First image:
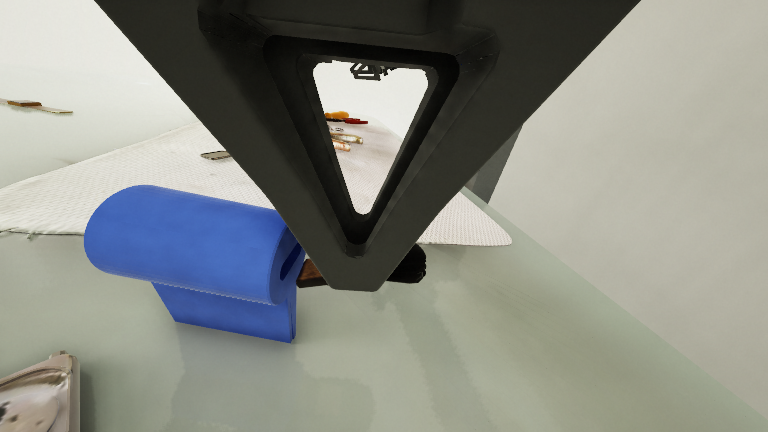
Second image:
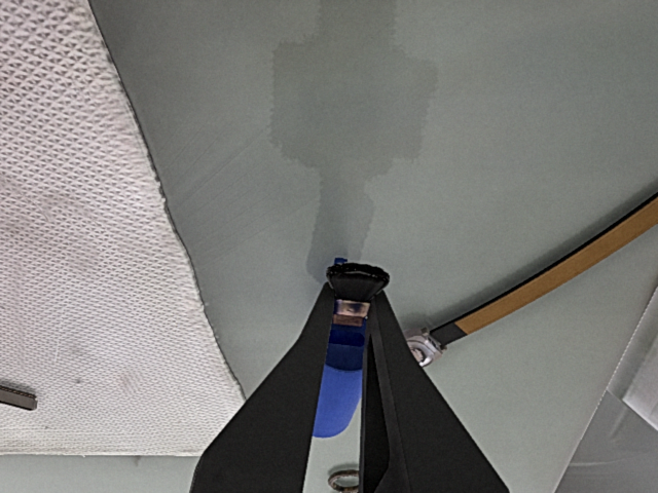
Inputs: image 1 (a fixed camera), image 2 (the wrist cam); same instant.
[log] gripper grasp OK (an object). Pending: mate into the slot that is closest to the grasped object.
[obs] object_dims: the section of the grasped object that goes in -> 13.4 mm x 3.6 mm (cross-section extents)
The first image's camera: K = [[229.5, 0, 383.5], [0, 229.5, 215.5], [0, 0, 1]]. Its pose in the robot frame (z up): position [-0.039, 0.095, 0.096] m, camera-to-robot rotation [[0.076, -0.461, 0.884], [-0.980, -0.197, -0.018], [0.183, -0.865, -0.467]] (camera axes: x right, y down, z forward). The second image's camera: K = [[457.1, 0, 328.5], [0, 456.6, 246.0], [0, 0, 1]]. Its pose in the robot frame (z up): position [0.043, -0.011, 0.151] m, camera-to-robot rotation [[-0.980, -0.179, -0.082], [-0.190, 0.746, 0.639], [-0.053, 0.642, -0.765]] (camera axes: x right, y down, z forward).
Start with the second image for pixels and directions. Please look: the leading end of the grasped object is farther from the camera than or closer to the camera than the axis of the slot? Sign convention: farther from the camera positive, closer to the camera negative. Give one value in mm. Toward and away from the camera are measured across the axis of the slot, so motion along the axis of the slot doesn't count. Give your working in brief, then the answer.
The second image: leading end at (347, 322), slot at (343, 337)
The first image: leading end at (301, 272), slot at (292, 258)
Let g be the gap along the axis, d the offset away from the second image's camera, and s the offset to the right in the second image
s ≈ -0.6 mm
In the second image it looks 5.8 mm out along the axis: 0.64 g + 0.77 d = 5.8
In the first image it looks 4.0 mm out along the axis: 0.95 g + 0.15 d - 0.27 s = 4.0
Solving: g = 3.3 mm, d = 4.8 mm
=> +4.8

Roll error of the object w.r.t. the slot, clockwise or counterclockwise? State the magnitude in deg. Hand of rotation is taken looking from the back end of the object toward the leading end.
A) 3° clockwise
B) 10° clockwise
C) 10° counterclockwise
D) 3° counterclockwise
A

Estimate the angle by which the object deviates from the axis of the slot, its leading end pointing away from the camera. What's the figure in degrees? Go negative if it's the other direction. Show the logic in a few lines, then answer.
If it were straight, the object would be seen about 42° from end-on
It's seen about 23° from end-on
Its back end leans 42 - 23 = 19° closer to the camera, so its leading end points farther from the camera
=> +19

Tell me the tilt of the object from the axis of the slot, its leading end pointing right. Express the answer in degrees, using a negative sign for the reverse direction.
+2
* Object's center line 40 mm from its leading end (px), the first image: (422, 258)
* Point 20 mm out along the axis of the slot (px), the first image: (353, 270)
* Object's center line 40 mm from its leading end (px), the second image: (359, 269)
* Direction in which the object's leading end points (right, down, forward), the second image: [-0.06, 0.53, 0.85]
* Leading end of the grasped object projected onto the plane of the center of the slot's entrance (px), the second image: (345, 327)
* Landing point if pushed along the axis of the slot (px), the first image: (291, 271)
